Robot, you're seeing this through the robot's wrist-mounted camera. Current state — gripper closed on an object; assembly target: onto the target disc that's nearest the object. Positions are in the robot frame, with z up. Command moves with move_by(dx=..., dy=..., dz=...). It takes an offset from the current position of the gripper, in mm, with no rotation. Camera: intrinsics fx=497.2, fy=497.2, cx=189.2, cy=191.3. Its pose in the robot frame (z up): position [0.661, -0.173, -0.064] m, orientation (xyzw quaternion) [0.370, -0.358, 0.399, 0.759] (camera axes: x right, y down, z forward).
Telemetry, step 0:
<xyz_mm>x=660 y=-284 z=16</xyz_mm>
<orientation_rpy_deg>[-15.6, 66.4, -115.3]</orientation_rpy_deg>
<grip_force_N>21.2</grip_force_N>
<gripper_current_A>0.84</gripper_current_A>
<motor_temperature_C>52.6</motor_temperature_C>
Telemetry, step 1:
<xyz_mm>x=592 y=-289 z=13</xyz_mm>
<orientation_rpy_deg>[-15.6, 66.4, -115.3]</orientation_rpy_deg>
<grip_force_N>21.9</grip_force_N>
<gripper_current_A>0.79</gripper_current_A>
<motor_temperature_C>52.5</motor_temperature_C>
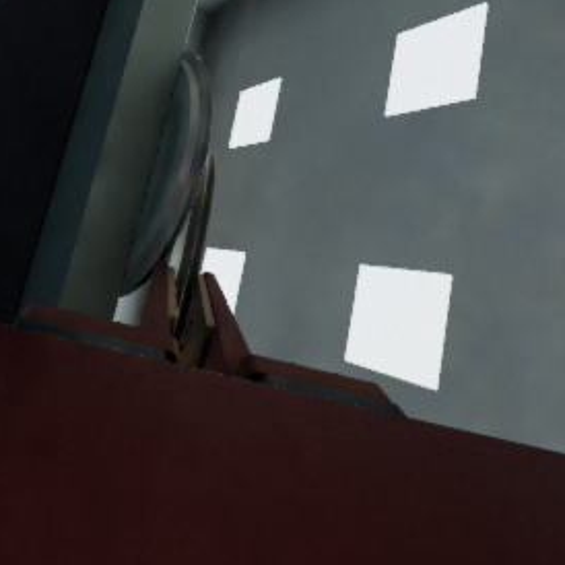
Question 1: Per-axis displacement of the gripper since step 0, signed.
x=-68 y=-5 z=-3

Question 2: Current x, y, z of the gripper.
x=592 y=-289 z=13

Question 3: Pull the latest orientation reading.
[-15.6, 66.4, -115.3]
